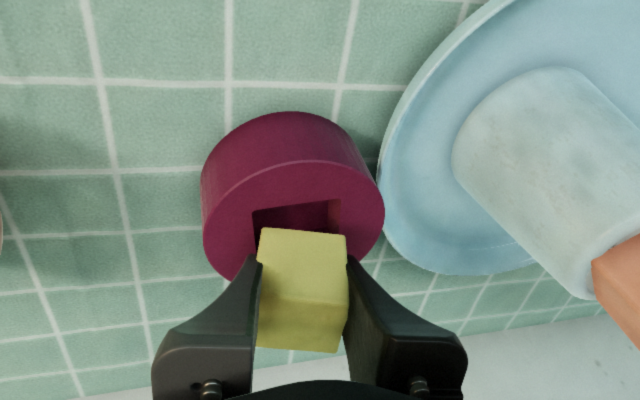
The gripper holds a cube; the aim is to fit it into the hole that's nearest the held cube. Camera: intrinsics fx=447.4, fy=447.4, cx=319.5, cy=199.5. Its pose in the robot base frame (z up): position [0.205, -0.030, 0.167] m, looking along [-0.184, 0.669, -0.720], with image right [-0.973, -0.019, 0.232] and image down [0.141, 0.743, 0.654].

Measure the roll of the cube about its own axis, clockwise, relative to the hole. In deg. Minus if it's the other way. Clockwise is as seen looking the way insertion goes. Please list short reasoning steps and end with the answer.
Across its leading end, its midline runs from (260, 255) to (340, 262)
Matched to the hole, that would run from (260, 258) to (340, 260)
So it's rolled about 5° clockwise
So: +5
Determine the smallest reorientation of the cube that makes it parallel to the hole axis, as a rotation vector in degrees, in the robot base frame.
[-2, -15, 0]
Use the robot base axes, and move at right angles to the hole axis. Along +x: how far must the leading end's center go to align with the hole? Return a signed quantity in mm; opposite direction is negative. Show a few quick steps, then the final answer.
Move right ≈ 1.6 mm, along [-0.99, -0.16, 0.00]
Move farther from the camera ≈ -6.9 mm, along [-0.16, 0.99, 0.00]
x: 1.6 × -0.99 + -6.9 × -0.16 = -0.5 mm
So: -0.5
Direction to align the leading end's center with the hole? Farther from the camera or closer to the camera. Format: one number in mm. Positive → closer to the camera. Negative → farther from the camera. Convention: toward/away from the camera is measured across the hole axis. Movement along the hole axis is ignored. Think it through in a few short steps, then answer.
Leading end at (300, 259), hole at (297, 235)
Gap along the axis ≈ 7.5 mm
Pushed straight in, it lands at (297, 246)
Its miss has a component of 10.6 px farther from the camera
Scale that way ≈ 1.54 px/mm
Offset = 10.6 / 1.54 = 6.9 mm
So: +6.9
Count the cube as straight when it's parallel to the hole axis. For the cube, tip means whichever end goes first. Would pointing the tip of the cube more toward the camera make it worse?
No
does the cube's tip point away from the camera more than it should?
yes
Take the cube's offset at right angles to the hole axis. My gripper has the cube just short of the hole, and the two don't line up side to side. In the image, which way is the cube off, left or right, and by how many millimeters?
Left, 1.6 mm
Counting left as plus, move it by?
-1.6 mm
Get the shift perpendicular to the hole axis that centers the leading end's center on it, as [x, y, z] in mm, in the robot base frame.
[-0.4, -7.0, 0.0]
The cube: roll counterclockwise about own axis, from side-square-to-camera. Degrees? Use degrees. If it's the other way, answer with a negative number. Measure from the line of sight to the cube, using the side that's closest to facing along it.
-2
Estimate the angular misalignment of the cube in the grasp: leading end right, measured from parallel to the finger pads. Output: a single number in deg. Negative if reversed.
+5
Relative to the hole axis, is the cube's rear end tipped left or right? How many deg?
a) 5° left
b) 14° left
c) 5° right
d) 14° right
b
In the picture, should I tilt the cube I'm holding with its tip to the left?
Yes
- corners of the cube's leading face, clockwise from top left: (261, 226), (346, 234), (335, 287), (259, 281)
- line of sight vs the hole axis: 47°
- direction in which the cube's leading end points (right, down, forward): [0.02, -0.65, 0.76]
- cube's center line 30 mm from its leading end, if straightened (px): (316, 318)
